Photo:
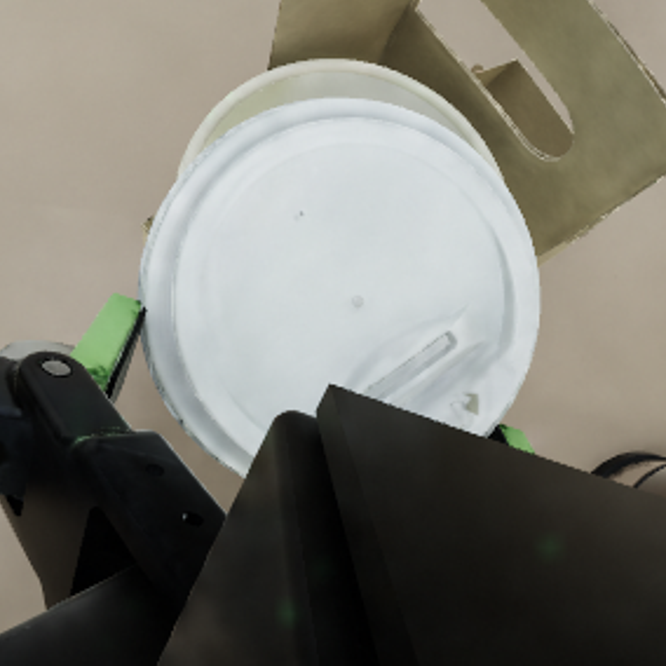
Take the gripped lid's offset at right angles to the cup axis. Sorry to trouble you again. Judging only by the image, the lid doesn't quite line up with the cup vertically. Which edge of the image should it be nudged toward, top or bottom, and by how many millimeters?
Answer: Top, 25 mm
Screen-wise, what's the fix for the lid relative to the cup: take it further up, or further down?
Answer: Take it further up on the screen.
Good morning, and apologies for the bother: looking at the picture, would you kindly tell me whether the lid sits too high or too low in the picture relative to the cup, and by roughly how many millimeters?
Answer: Too low, by 25 mm
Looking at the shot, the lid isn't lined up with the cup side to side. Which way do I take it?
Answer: Right
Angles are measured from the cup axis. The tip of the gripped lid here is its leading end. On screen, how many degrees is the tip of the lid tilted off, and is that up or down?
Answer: 12.1°, up
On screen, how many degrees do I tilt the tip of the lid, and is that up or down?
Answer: 12.1°, down
